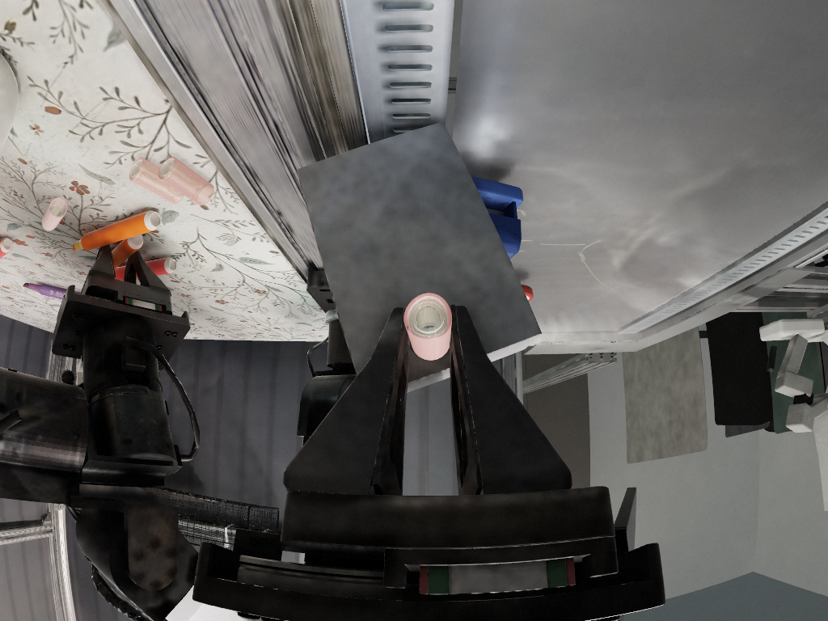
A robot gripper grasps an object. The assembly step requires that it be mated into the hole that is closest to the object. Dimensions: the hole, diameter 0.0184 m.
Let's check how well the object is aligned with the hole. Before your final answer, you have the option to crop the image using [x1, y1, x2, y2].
[380, 290, 490, 400]
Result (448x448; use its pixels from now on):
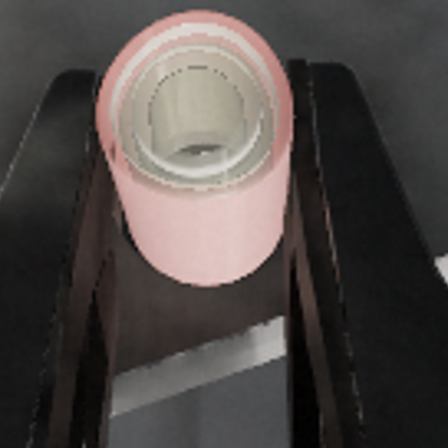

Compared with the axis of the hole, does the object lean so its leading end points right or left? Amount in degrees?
right, 1°

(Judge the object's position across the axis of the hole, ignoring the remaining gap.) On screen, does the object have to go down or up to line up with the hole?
Up

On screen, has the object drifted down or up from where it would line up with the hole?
Down

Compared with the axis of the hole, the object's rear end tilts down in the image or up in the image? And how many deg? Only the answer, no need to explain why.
up, 1°

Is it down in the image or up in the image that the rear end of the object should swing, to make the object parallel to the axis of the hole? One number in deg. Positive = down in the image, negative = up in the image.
1
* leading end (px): (206, 206)
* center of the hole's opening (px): (205, 184)
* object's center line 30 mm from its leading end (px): (197, 123)
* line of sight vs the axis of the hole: 12°
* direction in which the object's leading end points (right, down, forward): [0.06, 0.28, 0.96]

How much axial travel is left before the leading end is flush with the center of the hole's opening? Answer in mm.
Hard to tell when looking along the axis: roughly 0 to 11 mm. A side view would settle it.
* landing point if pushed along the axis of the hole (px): (206, 210)
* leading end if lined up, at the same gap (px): (205, 180)
